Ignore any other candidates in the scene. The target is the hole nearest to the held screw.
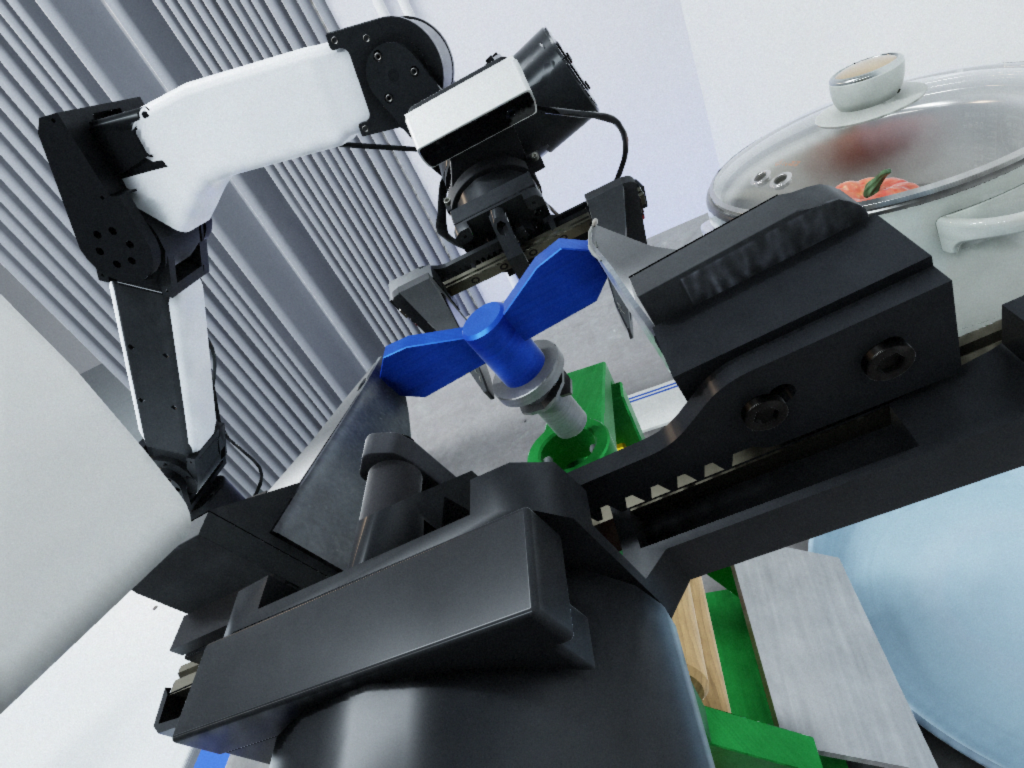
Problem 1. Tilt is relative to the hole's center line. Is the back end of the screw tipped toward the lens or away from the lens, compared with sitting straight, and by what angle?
Toward the lens, 5°

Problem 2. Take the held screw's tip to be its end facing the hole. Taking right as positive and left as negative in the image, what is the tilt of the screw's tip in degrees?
11°

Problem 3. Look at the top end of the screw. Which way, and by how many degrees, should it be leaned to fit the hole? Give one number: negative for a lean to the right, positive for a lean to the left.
-11°

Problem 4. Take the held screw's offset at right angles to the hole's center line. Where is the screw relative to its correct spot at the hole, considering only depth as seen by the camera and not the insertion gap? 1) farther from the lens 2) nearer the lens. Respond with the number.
1

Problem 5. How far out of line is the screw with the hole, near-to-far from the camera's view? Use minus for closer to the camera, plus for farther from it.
+1.3 mm

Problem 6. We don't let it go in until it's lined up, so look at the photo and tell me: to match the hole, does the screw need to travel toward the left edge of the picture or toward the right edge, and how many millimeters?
Toward the left edge, 5.2 mm

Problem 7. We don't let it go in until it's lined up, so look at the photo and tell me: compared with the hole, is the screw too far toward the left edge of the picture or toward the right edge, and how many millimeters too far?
Toward the right edge, 5.2 mm

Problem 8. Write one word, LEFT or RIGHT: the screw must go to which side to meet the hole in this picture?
LEFT
